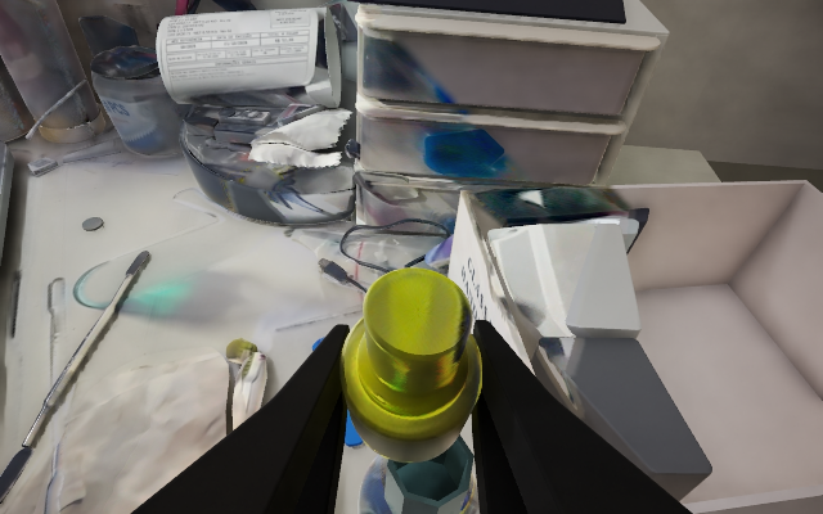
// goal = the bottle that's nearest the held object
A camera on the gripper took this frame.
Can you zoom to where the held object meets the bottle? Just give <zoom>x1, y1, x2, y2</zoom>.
<zoom>210, 84, 640, 514</zoom>
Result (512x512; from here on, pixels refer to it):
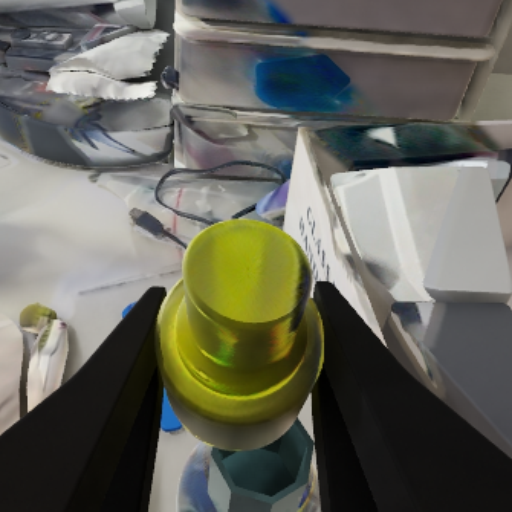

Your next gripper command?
Swing the held object's top 15 degrees away from the viewer, pivoting on its lower end. Move the held object 9 mm to the right and 2 mm toward the viewer. Then guide it straight on.

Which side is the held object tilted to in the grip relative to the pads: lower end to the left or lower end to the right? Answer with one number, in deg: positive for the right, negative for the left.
-1
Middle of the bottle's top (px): [263, 448]
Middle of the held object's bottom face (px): [235, 374]
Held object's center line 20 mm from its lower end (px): [239, 342]
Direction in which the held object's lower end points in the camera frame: [-0.04, 0.52, 0.86]

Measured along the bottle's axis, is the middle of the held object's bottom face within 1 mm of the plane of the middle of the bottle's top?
No
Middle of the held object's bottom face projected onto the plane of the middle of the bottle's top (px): [228, 432]
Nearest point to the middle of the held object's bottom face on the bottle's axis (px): [276, 392]
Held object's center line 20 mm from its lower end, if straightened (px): [242, 315]
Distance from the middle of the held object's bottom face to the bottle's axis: 9 mm
